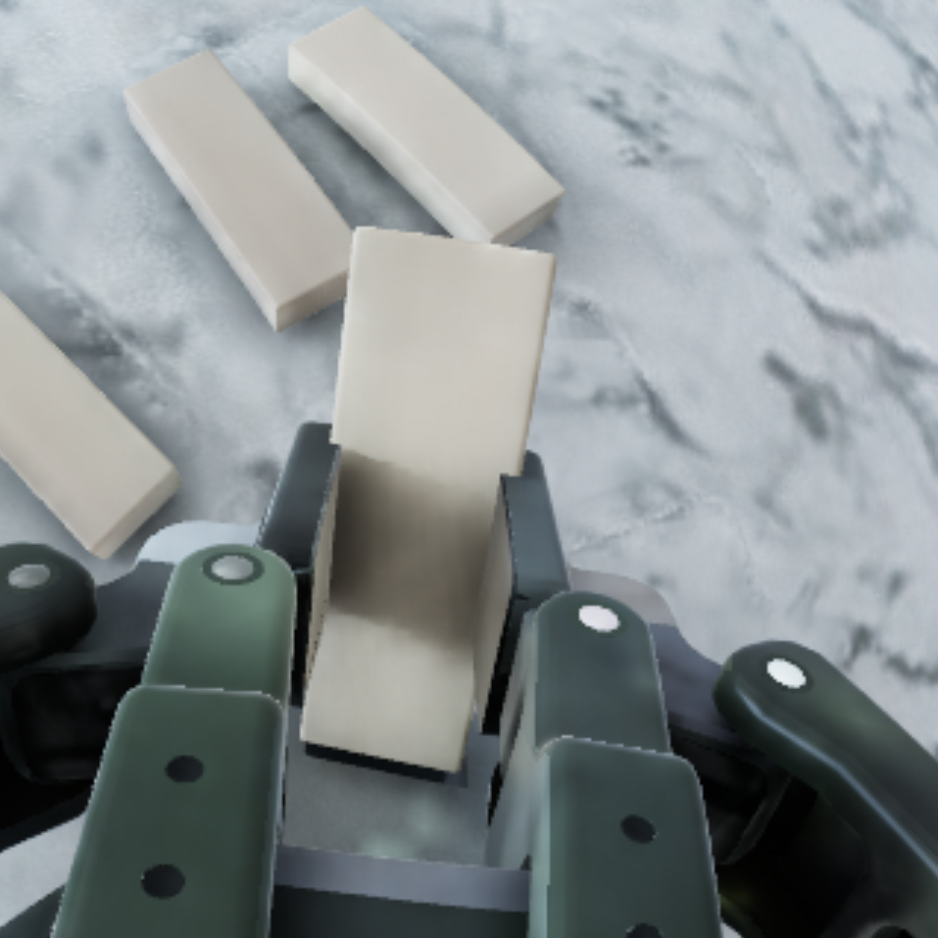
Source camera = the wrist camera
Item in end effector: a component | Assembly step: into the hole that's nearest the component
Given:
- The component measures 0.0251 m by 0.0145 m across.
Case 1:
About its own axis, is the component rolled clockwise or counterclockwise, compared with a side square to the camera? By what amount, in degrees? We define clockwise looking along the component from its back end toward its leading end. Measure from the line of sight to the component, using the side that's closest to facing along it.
clockwise, 5 degrees
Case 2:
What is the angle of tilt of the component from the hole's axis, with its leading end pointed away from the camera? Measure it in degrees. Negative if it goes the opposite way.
0
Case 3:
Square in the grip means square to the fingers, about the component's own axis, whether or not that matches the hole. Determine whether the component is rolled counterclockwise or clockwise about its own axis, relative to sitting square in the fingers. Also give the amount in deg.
clockwise, 8 degrees
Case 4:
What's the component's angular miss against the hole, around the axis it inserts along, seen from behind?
9 degrees clockwise
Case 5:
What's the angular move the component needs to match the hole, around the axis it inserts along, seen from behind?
9 degrees counterclockwise
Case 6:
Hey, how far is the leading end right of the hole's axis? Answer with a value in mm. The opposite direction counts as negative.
-0.7
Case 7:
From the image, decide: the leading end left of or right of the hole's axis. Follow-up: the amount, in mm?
left, 0.7 mm
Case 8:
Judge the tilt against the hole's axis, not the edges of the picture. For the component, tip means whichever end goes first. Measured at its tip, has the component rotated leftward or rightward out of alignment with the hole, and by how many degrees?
Rightward, 6°
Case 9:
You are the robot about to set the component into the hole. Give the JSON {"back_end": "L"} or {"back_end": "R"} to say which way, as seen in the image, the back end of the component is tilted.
{"back_end": "L"}
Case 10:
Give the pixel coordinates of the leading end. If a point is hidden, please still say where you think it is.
(386, 734)
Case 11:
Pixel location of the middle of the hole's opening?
(388, 743)
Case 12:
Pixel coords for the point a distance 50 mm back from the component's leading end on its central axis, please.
(433, 424)
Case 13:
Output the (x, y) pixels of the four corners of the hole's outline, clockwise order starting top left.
(312, 700), (463, 732), (468, 788), (303, 755)
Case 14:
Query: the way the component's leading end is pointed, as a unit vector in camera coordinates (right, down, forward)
[-0.11, 0.88, 0.45]
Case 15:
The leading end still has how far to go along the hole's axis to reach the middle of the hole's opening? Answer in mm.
1.7 mm
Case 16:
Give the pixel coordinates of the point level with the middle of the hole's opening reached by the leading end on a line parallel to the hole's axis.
(383, 742)
